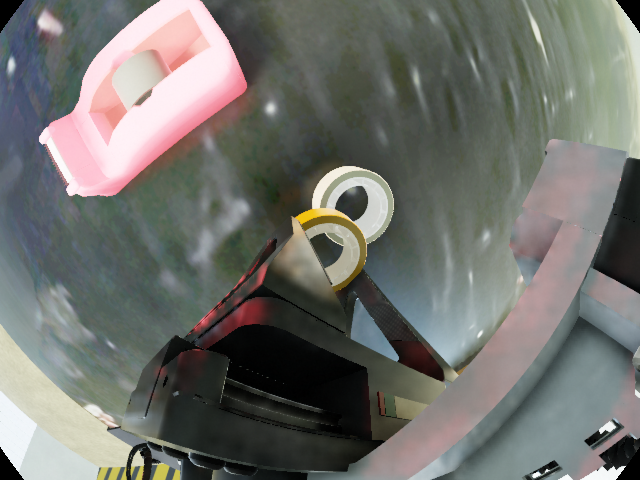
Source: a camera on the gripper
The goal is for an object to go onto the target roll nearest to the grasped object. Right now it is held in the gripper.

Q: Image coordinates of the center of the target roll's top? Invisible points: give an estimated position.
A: (358, 209)

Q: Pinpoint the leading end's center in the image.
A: (320, 247)

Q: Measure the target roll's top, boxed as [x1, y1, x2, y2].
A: [318, 169, 394, 247]

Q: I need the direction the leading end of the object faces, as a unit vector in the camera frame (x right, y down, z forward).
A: [-0.22, -0.37, 0.90]

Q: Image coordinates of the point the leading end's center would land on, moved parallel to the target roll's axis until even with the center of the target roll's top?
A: (319, 246)

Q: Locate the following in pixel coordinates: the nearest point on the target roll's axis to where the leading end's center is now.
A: (359, 210)

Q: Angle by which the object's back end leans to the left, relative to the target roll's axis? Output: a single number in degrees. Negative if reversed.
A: 0

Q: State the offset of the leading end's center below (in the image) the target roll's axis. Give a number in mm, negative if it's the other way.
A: +19

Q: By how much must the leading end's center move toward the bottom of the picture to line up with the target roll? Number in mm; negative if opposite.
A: -19

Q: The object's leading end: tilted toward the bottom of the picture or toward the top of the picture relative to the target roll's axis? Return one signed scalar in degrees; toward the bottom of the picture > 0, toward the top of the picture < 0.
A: 0

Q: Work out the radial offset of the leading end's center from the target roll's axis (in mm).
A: 28 mm
